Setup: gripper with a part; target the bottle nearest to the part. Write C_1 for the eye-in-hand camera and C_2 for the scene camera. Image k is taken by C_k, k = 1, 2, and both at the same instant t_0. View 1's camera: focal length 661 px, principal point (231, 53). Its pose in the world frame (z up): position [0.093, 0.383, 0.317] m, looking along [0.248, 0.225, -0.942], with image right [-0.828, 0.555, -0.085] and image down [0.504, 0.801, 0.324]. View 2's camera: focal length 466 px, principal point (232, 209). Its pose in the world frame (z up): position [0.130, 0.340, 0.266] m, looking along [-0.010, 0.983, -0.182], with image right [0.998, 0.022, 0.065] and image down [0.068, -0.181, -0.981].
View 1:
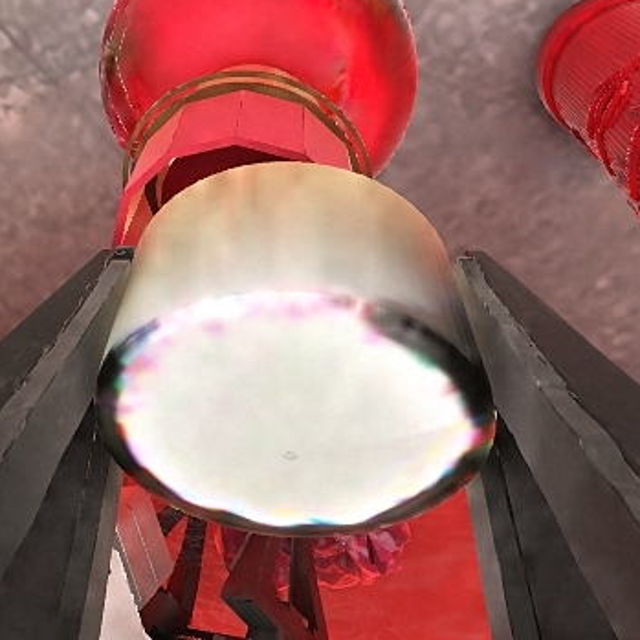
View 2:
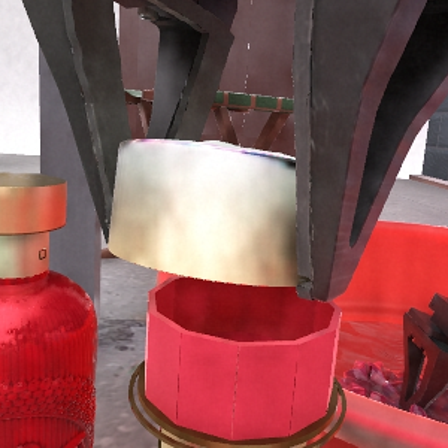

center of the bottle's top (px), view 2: (243, 299)
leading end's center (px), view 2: (215, 261)
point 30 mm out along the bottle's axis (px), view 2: (254, 155)
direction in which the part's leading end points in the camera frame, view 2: [-0.15, 0.99, 0.04]
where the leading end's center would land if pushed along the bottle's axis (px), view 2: (214, 290)
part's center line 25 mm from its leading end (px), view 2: (233, 146)
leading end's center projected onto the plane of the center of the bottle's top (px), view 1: (288, 257)
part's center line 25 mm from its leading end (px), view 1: (288, 457)

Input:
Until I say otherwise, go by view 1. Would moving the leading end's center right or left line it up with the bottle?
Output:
left
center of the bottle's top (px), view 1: (238, 254)
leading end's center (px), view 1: (288, 284)

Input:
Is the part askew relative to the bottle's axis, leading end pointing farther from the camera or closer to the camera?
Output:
closer

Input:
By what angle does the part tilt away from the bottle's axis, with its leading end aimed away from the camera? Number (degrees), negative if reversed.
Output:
-9
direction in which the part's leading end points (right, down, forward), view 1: [0.08, -0.47, 0.88]

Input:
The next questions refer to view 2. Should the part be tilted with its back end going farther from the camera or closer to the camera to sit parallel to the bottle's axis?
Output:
closer

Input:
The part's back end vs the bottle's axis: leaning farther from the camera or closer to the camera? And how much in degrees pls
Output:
farther, 8°

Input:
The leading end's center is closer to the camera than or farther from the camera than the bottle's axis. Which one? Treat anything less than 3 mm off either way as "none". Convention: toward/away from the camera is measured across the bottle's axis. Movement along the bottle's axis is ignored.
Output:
farther

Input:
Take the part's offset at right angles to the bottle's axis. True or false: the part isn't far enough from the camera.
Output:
False

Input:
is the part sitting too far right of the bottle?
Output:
no
